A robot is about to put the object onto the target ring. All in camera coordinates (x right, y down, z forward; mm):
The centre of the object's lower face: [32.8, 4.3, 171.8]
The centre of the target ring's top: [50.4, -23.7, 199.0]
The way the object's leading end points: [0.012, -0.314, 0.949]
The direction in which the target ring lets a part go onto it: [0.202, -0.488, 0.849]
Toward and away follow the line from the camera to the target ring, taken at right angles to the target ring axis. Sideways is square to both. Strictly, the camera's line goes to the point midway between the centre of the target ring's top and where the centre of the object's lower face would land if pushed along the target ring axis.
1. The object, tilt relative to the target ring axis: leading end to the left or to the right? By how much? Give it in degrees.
11.7° left
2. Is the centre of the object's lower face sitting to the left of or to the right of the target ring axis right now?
Left
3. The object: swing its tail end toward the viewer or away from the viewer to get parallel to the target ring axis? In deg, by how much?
10.8° away
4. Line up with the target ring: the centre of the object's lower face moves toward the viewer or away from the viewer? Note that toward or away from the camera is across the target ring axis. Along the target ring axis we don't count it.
Toward
